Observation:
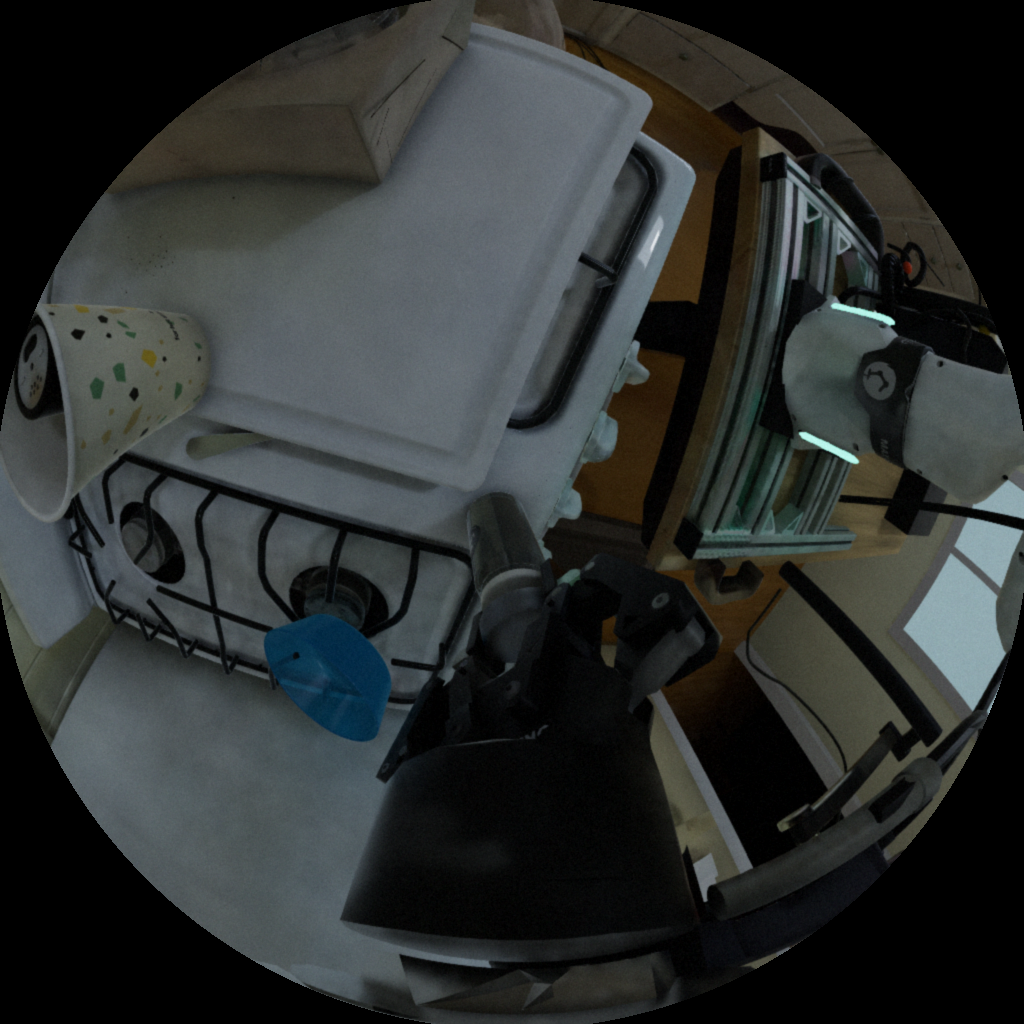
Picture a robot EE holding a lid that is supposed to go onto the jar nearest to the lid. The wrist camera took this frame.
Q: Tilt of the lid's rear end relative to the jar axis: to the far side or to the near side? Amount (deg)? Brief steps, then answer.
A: If it were straight, the lid would be seen about 47° from end-on
It's seen about 52° from end-on
Its rear end leans 52 - 47 = 5° to the far side, so its leading end points to the near side
Answer: 5° to the far side

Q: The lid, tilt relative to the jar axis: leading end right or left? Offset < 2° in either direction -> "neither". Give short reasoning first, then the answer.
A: Leading end at (521, 617)
10 mm back along its center line: (527, 632)
If it were straight, that would be at (525, 631)
The difference has a component of 1.2 px right
At about 2.07 px/mm, that's 1.2 / 2.07 = 0.6 mm
Its rear end leans asin(0.6 / 10) = 3° that way, so its leading end points left
Answer: left

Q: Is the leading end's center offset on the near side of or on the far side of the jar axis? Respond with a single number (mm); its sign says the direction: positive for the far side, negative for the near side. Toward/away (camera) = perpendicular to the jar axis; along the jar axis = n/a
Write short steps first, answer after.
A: Leading end at (521, 617), jar at (519, 604)
Gap along the axis ≈ 9.5 mm
Pushed straight on, it lands at (518, 604)
Its miss has a component of 0.0 px to the far side
Scale that way ≈ 1.34 px/mm
Offset = 0.0 / 1.34 = 0.0 mm
Answer: 0.0

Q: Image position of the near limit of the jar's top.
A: (511, 576)

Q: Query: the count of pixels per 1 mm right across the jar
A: 1.9

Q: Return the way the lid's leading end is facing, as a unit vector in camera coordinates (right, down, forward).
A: [-0.25, -0.53, 0.81]

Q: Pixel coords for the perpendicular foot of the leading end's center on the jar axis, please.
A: (522, 616)
